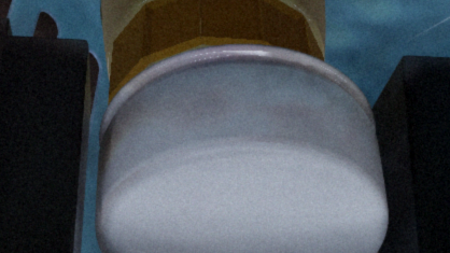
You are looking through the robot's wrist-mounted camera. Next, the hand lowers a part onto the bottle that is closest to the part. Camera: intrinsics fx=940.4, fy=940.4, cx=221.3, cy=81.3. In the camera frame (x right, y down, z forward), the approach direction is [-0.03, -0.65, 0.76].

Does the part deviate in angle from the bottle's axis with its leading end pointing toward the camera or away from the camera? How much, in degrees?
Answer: 6 deg toward
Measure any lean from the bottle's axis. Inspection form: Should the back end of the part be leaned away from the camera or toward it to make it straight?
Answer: The back end should be leaned 6° toward the camera.
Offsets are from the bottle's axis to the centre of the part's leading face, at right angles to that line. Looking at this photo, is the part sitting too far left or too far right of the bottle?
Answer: It's sitting too far right.
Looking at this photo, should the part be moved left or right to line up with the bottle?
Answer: It should be moved left.
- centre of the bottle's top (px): [218, 125]
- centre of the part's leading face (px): [237, 139]
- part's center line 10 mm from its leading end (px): [240, 196]
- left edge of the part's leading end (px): [100, 146]
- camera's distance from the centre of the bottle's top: 13.7 cm
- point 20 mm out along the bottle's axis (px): [223, 231]
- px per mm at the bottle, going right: 6.9
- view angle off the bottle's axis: 43 deg
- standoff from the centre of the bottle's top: 3.2 mm
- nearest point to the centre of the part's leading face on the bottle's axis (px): [219, 141]
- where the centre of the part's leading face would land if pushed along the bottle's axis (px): [236, 124]
